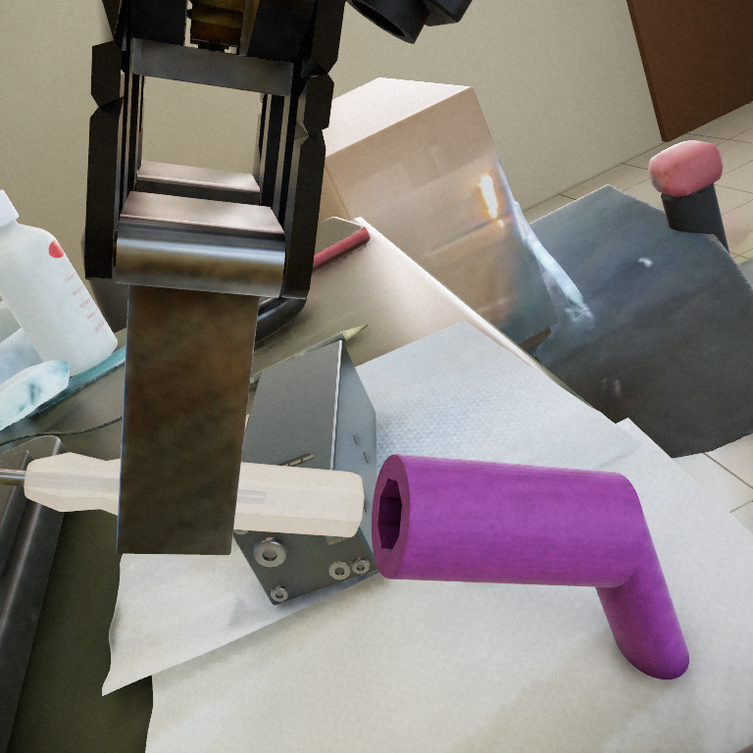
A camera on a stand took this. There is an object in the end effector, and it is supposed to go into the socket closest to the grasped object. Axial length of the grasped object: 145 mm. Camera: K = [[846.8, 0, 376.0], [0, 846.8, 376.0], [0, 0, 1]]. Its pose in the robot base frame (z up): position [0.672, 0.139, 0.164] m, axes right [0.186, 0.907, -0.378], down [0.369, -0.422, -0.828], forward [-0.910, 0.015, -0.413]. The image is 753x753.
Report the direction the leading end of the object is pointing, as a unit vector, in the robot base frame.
[-0.01, 0.82, -0.57]
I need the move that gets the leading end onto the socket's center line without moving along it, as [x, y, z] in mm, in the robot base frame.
[3.2, -0.2, -0.5]
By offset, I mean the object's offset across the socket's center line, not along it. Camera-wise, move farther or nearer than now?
Nearer
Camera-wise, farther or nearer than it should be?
Farther
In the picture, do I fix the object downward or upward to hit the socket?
Fix it downward in the picture.
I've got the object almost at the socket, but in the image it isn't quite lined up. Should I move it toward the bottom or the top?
bottom
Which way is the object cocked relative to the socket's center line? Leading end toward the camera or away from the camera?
toward
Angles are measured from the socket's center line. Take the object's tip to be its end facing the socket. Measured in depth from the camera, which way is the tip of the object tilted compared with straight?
Toward the camera
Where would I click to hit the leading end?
[357, 504]
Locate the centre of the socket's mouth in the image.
[389, 515]
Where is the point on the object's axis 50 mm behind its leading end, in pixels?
[141, 487]
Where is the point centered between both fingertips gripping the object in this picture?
[176, 503]
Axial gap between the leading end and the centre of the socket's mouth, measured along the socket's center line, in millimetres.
7.4 mm
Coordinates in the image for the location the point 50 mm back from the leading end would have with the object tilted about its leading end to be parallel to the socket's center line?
[140, 490]
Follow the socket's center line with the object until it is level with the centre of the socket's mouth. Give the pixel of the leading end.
[386, 506]
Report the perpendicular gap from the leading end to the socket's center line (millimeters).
3.3 mm
